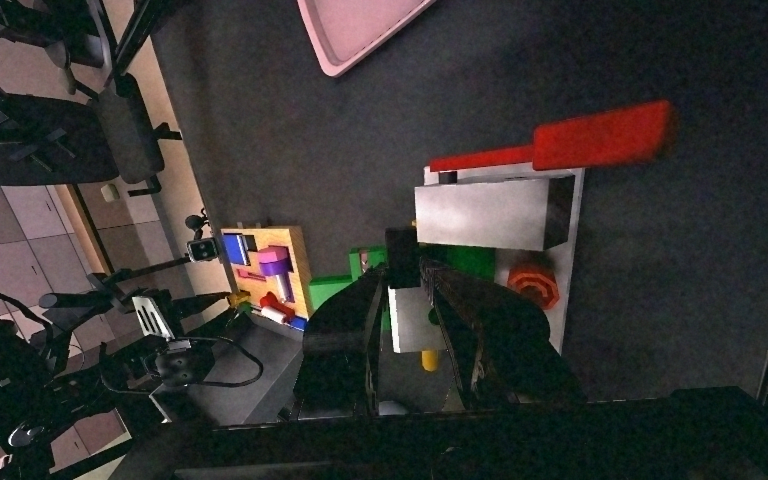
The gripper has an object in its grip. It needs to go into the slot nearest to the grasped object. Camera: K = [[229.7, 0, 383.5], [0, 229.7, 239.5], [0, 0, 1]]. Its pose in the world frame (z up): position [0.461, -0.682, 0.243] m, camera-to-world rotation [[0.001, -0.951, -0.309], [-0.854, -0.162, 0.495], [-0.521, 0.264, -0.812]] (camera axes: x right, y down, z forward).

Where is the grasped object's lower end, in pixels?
[245, 295]

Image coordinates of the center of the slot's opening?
[245, 292]

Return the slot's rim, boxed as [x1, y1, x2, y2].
[239, 289, 250, 296]

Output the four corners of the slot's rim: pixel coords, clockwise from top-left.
[239, 289], [249, 292], [250, 296], [240, 293]

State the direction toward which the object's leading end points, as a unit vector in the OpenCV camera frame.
[0.63, -0.27, 0.73]

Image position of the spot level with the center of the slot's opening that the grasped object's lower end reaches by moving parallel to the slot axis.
[247, 294]

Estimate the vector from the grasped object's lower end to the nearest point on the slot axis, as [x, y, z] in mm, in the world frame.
[1.3, 6.2, 0.0]

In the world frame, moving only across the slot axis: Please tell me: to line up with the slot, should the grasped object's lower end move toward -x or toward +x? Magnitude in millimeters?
Hard to tell from this view: somewhere between 6.0 mm -x and 4.0 mm +x. I'd look again from closer, or from another side.

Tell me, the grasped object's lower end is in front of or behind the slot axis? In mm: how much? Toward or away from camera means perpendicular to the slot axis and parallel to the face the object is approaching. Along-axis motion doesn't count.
Hard to tell from this view: probably between 17.0 mm in front and 3.0 mm behind. A closer look or another angle would help.

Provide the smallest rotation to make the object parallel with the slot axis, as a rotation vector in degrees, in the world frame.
[8, 2, 0]

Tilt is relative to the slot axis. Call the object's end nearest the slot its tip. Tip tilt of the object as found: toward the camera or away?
As found, the tip is tilted 8° toward the camera.

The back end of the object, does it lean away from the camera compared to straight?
Yes

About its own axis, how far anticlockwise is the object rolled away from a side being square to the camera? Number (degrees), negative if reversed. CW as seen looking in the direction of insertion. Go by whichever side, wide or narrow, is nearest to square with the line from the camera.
-22
